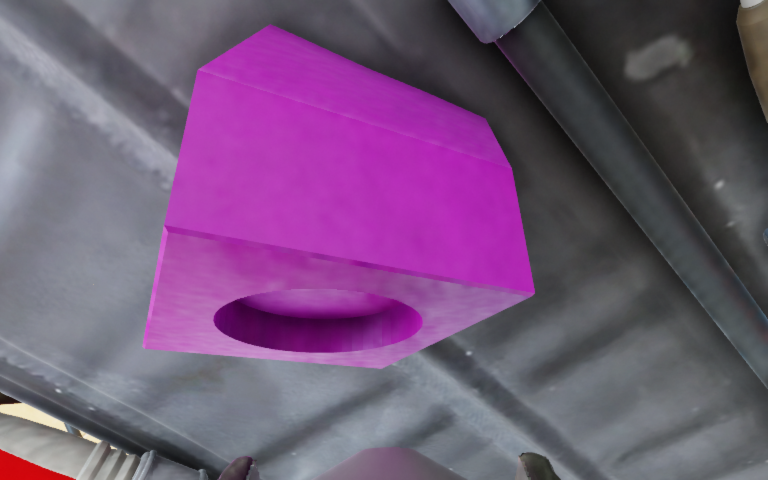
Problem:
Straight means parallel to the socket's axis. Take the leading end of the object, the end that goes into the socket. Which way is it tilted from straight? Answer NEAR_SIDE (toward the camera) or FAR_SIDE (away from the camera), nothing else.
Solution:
FAR_SIDE
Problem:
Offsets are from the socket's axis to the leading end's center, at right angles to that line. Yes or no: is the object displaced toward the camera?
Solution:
No
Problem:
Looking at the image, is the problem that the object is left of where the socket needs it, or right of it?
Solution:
It's right of it.
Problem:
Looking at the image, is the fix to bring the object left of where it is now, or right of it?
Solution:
The fix is to bring it left.
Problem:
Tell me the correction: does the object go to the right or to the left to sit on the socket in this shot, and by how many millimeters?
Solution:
To the left, 13.9 millimeters
